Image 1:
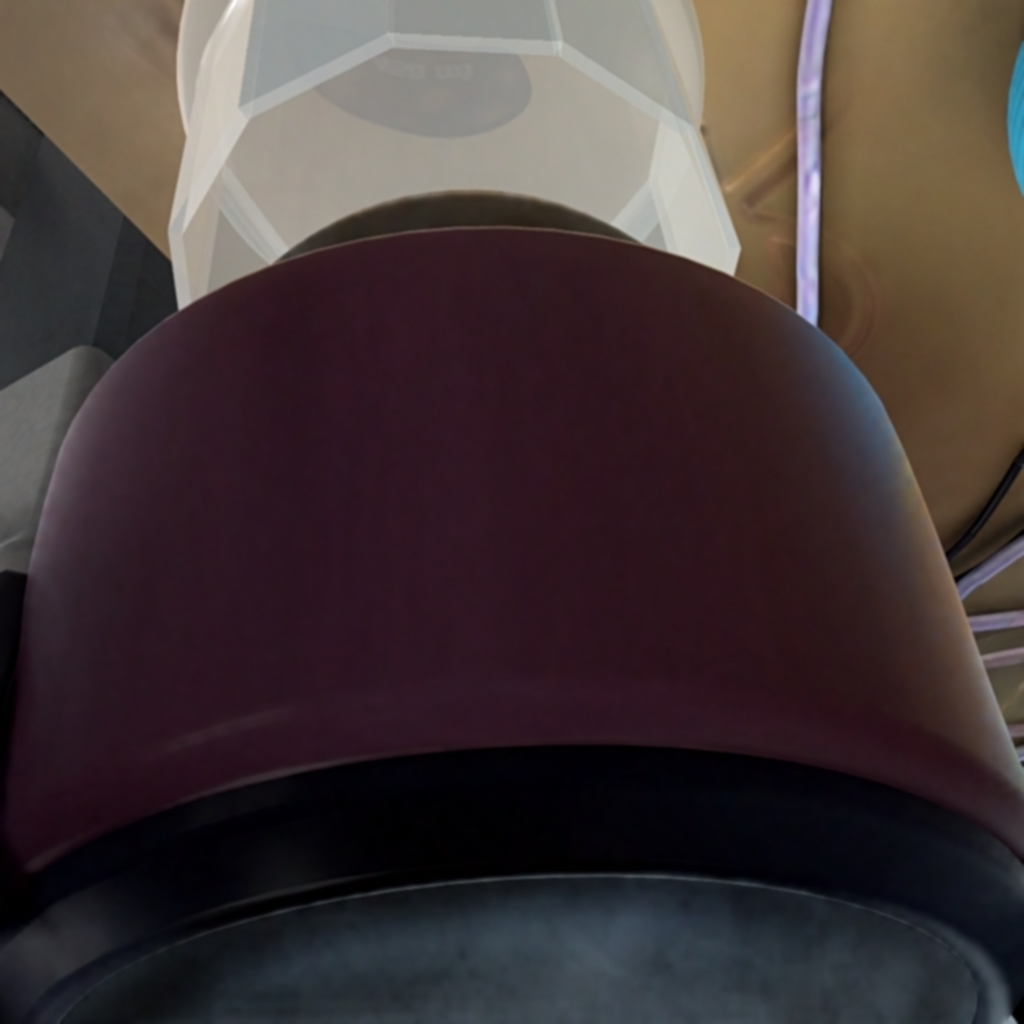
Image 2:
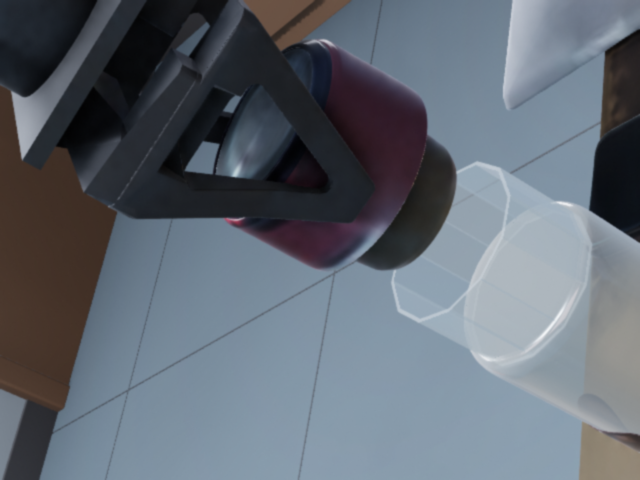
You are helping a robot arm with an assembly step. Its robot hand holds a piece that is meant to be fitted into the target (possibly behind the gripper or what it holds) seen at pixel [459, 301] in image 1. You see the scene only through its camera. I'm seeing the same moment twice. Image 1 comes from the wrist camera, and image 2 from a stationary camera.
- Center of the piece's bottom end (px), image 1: (469, 383)
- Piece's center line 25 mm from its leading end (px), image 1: (482, 581)
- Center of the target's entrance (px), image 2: (448, 240)
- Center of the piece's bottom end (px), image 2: (415, 211)
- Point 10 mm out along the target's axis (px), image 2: (427, 228)
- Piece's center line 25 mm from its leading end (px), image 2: (357, 179)
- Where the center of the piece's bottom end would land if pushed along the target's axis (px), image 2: (452, 232)
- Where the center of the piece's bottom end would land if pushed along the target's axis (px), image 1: (460, 278)
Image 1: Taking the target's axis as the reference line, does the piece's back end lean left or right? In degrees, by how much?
1° left
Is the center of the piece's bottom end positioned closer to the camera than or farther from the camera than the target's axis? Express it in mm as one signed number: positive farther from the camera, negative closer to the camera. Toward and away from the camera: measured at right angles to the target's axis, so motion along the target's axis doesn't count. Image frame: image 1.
-3
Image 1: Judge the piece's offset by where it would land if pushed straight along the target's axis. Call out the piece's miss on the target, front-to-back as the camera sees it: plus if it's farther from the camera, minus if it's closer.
-3 mm
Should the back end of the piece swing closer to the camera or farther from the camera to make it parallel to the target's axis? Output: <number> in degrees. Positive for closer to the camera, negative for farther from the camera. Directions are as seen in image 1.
0
